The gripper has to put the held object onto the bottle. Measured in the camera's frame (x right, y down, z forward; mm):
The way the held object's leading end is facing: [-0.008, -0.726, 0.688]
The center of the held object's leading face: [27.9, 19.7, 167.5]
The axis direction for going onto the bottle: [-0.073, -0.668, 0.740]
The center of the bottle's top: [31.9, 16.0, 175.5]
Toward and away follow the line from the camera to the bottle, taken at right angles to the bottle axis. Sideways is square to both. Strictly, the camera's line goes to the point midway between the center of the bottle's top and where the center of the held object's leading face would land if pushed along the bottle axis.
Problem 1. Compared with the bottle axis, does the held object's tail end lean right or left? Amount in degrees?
Left, 4.9°
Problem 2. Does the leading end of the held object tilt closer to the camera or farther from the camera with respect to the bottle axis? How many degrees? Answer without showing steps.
Closer, 3.2°
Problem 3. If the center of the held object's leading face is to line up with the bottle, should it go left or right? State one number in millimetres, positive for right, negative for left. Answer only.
4
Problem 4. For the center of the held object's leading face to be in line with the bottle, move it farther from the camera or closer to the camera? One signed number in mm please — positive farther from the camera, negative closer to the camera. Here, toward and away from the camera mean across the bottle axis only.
4
